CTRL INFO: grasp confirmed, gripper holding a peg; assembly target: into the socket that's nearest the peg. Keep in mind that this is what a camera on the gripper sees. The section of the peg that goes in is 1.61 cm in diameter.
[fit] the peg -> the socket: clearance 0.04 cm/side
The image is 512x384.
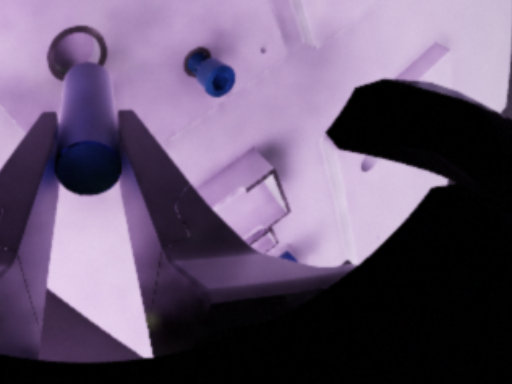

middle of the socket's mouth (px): (77, 55)
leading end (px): (87, 83)
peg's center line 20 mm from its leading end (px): (88, 112)
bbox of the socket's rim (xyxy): [53, 32, 100, 77]
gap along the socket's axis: 14.1 mm
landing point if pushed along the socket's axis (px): (77, 67)

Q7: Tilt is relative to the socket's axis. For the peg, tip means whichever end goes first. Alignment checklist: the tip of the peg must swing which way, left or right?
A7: left

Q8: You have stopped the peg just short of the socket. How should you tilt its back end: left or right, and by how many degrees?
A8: Right, 15°

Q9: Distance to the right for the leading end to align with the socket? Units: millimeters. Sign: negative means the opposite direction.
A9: 0.2

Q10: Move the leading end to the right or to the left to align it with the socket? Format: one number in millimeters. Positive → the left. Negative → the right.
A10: -0.2

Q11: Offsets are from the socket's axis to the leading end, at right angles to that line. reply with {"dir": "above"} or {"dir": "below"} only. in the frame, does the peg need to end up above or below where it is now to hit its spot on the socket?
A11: {"dir": "above"}

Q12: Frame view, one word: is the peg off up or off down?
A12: down
